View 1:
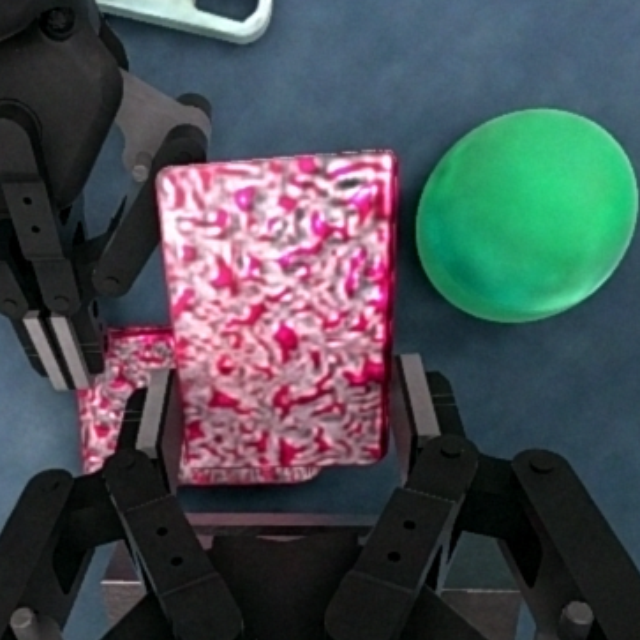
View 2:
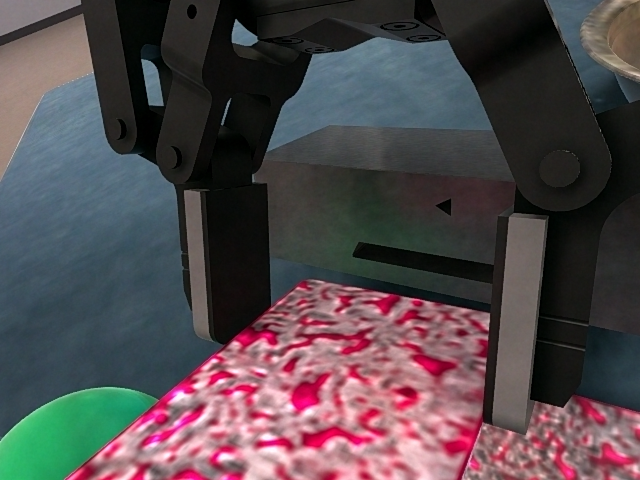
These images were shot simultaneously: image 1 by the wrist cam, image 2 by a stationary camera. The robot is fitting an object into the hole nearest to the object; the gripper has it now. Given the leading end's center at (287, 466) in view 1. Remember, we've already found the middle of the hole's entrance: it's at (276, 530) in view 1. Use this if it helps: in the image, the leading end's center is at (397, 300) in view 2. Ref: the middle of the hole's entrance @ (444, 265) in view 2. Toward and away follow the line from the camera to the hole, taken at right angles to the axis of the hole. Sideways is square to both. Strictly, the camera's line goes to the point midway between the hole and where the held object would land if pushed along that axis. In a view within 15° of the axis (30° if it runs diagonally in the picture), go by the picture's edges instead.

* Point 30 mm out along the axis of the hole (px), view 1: (272, 450)
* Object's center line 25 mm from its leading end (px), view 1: (284, 392)
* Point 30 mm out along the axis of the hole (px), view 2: (406, 318)
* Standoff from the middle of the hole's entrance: 25.2 mm
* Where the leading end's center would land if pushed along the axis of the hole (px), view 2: (429, 258)
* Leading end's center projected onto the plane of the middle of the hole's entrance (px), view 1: (289, 533)
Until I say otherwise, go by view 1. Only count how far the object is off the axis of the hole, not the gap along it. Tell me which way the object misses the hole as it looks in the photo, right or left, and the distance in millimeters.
Right, 4.3 millimeters
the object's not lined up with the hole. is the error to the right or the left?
to the right
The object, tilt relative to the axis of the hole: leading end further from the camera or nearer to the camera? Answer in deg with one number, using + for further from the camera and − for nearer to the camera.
0.5
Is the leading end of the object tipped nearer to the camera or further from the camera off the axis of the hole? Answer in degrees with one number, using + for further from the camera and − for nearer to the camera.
0.5
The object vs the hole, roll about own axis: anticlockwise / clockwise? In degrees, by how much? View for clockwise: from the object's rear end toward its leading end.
2.3° anticlockwise
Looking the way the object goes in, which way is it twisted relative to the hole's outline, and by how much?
Counterclockwise, 2.3°
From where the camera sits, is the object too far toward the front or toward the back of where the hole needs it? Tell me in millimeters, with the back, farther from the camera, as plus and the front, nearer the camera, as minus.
-1.7 mm
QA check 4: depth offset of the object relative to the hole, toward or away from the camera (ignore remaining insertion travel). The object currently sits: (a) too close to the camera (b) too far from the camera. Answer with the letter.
a
